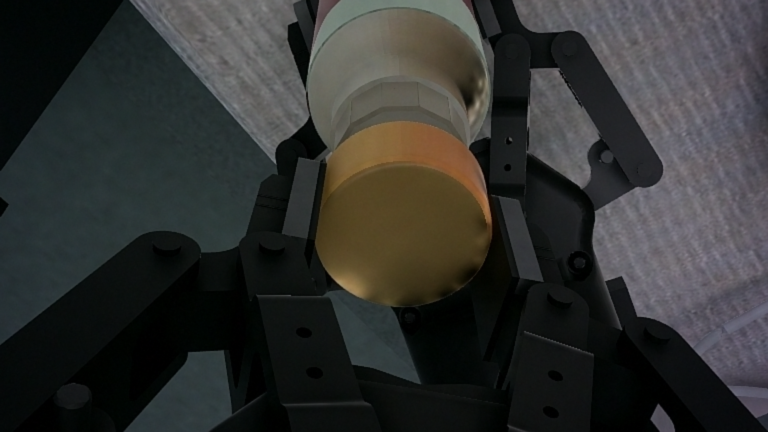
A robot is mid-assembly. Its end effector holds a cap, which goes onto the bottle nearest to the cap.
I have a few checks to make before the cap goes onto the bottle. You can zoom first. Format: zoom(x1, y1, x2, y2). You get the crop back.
zoom(310, 80, 540, 310)
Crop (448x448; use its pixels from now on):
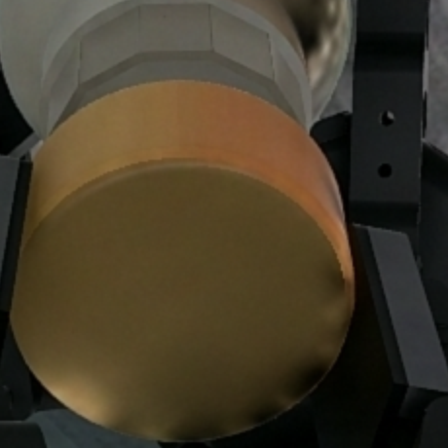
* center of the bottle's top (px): [177, 168]
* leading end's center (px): [178, 227]
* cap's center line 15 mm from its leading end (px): [180, 292]
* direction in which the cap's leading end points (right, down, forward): [0.00, -0.53, 0.85]
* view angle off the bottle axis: 31 degrees
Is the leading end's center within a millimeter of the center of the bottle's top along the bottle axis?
no
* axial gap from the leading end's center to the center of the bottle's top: 13.0 mm
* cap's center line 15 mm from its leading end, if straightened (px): [180, 298]
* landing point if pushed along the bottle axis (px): [176, 172]
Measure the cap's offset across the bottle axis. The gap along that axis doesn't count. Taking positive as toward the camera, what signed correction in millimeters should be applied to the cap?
+0.7 mm
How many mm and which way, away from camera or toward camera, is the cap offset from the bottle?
0.7 mm away from the camera.
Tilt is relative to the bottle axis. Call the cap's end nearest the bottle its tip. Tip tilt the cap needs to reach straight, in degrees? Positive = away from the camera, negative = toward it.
-3°
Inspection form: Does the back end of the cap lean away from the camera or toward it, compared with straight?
The back end leans 3° toward the camera.
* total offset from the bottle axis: 0.7 mm
